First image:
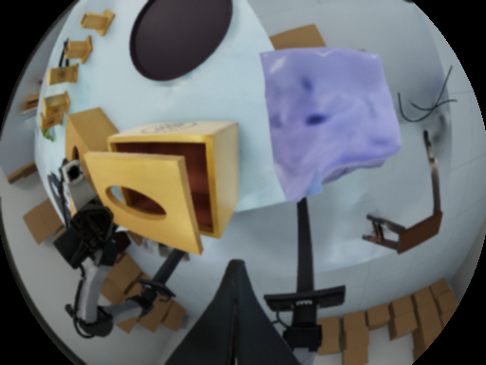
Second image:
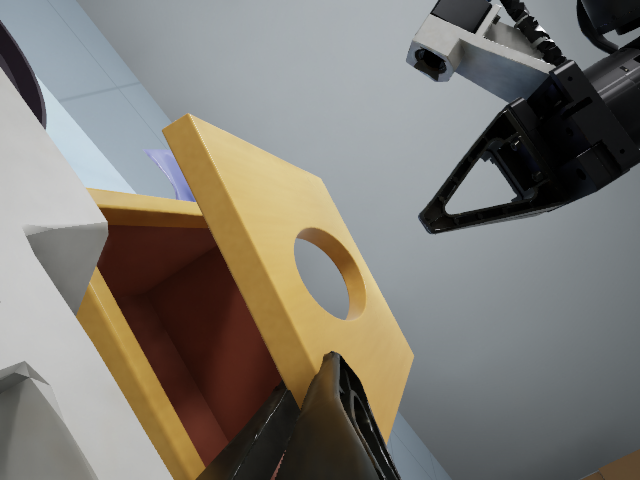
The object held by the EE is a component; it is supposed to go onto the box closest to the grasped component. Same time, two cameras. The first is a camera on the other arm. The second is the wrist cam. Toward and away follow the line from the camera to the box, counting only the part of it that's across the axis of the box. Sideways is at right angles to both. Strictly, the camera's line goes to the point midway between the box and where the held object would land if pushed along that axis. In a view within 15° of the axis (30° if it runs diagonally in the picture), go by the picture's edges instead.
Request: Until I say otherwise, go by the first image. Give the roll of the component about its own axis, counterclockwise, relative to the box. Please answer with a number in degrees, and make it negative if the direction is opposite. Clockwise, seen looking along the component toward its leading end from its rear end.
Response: 0
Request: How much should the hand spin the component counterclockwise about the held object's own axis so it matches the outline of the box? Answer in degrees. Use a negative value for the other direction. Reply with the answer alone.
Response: 0
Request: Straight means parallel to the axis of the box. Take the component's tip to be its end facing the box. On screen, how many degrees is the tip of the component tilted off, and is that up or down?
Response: 4°, up
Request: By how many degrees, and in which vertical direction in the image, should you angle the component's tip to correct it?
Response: 4° down
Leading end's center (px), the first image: (136, 198)
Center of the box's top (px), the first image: (153, 185)
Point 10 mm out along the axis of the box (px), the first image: (148, 189)
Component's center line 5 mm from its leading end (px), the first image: (133, 201)
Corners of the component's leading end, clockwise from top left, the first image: (89, 151), (184, 156), (203, 249), (116, 218)
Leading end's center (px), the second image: (316, 284)
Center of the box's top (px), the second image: (254, 324)
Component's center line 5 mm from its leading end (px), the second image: (328, 278)
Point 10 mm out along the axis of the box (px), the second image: (275, 311)
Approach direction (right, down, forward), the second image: [-0.82, 0.53, 0.21]
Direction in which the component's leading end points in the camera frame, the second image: [-0.86, 0.47, 0.21]
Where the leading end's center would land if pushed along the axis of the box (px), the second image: (254, 323)
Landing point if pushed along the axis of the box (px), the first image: (153, 185)
